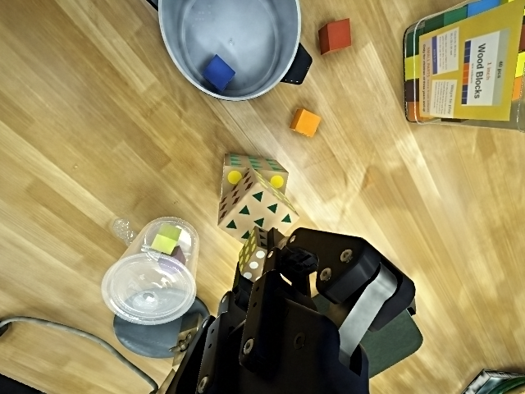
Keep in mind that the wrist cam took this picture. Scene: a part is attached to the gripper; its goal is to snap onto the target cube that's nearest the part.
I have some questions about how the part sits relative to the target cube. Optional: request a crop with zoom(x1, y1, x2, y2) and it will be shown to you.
zoom(180, 150, 370, 340)
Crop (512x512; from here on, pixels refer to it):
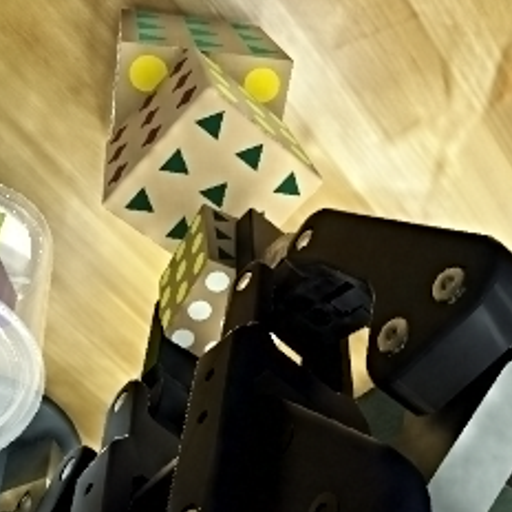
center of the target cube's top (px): (215, 194)
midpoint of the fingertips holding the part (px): (227, 274)
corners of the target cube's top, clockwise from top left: (209, 84), (325, 182), (220, 290), (100, 206)
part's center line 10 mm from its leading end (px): (226, 279)
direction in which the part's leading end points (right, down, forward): [-0.08, -0.37, 0.93]
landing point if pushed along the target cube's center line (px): (213, 224)
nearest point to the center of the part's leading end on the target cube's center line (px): (225, 227)
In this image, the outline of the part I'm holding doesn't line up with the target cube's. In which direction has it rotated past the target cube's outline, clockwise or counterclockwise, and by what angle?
Counterclockwise, 15°.
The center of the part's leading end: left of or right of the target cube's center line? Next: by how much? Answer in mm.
3.3 mm left
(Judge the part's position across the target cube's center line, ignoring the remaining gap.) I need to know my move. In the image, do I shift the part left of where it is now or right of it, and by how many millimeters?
Right of it, 3.3 mm
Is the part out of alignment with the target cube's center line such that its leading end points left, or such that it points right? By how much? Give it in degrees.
4° right
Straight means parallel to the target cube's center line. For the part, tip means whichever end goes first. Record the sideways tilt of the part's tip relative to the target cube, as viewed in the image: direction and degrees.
Right, 4°
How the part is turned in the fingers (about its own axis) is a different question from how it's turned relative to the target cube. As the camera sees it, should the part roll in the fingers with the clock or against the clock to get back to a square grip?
with the clock
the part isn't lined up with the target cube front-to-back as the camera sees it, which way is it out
back, away from the camera
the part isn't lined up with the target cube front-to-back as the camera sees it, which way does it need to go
forward, toward the camera
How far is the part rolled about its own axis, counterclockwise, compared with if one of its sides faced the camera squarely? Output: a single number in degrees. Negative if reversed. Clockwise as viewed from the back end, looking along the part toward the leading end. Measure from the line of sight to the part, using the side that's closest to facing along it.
-35
